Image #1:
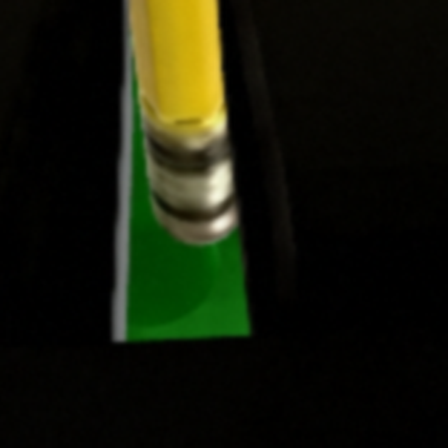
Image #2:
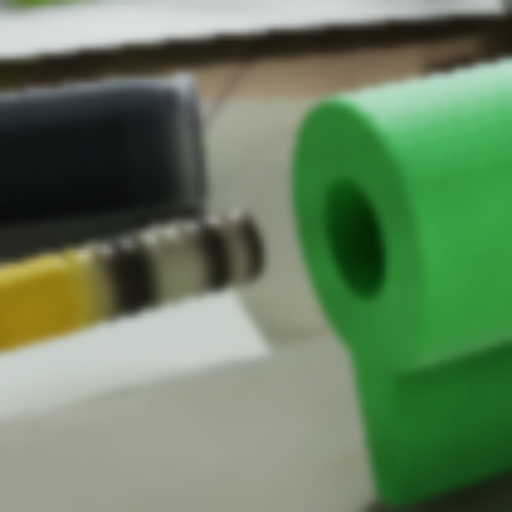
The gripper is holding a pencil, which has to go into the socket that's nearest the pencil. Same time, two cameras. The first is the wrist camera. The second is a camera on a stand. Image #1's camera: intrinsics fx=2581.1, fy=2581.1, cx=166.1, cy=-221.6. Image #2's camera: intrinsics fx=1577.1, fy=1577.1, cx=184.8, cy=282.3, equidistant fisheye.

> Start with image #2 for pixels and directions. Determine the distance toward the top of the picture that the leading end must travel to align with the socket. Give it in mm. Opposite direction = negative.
-2.0
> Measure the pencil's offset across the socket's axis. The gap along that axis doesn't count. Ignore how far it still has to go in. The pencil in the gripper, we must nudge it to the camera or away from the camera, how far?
To the camera, 4.5 mm.
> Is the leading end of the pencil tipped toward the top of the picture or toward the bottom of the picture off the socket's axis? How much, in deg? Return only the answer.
1° up
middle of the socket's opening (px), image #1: [148, 262]
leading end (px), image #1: [198, 208]
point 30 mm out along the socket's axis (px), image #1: [123, 76]
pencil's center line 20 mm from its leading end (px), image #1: [186, 76]
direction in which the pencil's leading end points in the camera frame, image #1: [0.06, 0.65, 0.76]
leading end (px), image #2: [249, 243]
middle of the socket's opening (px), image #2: [354, 238]
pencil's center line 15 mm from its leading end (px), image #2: [108, 281]
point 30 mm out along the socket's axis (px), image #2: [67, 312]
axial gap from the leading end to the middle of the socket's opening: 9.1 mm
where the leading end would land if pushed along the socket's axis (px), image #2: [331, 223]
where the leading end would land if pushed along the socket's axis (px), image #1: [204, 260]
